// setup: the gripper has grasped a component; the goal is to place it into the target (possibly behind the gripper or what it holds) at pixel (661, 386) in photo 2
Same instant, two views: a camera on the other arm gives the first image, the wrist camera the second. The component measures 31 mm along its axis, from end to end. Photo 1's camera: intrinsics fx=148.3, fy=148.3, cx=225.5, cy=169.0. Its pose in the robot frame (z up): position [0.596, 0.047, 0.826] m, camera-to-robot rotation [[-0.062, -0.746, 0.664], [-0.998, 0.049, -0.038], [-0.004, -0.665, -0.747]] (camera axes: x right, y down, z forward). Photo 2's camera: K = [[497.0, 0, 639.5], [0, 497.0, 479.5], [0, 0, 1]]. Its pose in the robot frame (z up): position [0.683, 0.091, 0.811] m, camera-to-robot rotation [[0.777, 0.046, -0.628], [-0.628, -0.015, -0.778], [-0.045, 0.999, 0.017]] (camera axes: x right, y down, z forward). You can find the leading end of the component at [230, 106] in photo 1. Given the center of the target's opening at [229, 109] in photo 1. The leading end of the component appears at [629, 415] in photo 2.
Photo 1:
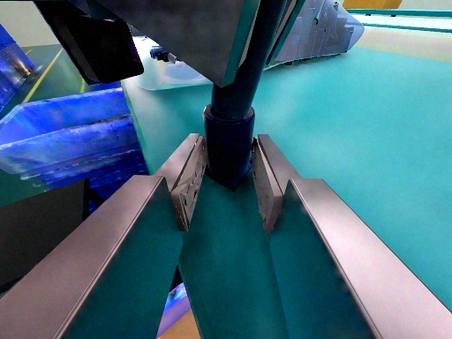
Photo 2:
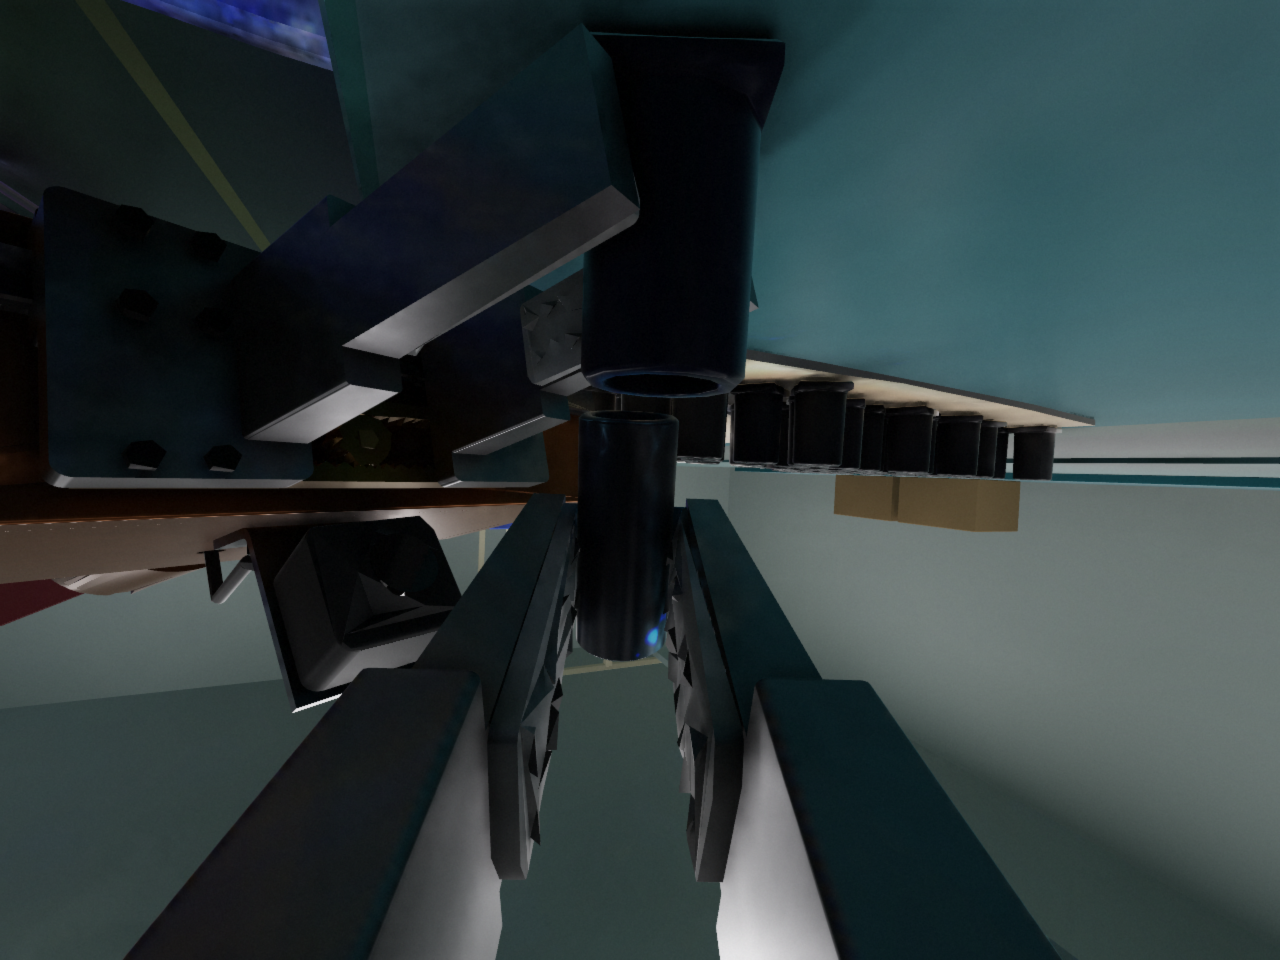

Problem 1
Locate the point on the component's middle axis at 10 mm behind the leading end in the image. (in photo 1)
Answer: [237, 73]

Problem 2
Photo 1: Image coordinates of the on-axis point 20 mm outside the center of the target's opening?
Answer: [229, 35]

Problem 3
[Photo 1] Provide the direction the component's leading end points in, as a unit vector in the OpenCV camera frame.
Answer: [-0.17, 0.56, 0.81]

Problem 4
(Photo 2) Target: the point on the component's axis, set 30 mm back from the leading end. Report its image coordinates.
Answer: [621, 630]

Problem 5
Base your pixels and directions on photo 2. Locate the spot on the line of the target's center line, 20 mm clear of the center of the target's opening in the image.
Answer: [653, 553]

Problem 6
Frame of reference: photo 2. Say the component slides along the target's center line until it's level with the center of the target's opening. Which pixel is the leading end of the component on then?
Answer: [630, 388]

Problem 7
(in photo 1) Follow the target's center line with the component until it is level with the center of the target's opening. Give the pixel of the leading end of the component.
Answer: [230, 116]

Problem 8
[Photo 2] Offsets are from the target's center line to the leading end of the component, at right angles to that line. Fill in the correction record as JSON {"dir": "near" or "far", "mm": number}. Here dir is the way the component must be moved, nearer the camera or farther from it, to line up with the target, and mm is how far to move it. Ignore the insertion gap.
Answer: {"dir": "near", "mm": 3}

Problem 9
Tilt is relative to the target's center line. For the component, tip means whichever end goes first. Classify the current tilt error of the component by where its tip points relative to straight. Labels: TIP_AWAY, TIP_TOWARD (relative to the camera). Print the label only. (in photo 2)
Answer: TIP_TOWARD

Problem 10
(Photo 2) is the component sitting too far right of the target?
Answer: no

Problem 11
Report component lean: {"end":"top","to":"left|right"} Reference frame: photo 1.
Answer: {"end":"top","to":"right"}

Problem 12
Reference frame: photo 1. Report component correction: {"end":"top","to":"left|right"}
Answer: {"end":"top","to":"left"}

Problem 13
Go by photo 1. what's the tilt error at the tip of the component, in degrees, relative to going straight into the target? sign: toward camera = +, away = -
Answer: -7°

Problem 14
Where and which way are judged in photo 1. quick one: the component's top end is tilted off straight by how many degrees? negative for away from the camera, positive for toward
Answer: +7°
